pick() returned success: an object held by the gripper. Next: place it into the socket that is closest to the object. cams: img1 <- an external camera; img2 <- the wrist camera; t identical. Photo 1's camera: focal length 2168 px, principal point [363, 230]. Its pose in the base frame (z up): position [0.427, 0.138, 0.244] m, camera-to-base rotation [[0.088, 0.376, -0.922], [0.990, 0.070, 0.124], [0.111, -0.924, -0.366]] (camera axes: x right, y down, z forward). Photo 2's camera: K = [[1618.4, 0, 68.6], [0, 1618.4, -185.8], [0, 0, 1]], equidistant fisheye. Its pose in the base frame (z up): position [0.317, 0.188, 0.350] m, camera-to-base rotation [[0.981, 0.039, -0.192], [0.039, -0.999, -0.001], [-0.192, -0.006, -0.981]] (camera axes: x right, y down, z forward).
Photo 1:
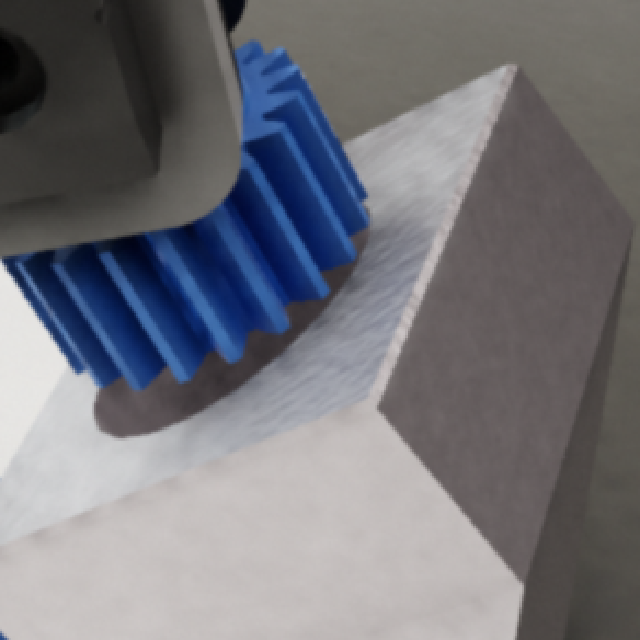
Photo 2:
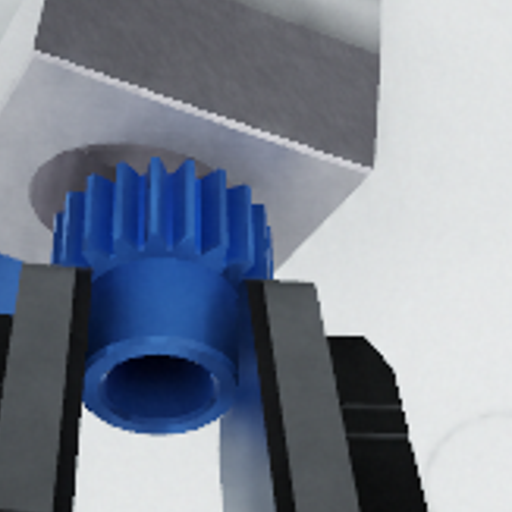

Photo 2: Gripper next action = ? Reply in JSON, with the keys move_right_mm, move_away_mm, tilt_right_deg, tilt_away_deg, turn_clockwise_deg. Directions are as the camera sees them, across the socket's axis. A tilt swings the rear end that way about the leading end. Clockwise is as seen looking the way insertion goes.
{"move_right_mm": -2.9, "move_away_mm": 2.3, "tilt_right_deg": -6, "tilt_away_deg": 11, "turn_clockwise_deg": 0}
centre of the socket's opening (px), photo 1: [230, 312]
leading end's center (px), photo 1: [215, 271]
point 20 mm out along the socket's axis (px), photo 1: [41, 88]
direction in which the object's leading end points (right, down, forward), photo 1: [0.42, 0.76, 0.49]
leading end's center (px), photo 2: [162, 233]
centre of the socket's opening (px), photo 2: [138, 208]
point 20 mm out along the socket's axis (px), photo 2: [108, 373]
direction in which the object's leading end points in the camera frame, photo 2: [0.05, -0.53, 0.84]
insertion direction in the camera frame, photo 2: [0.17, -0.67, 0.73]
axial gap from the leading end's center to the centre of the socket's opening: 4.1 mm
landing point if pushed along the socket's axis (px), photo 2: [167, 201]
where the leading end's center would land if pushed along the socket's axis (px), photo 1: [253, 317]
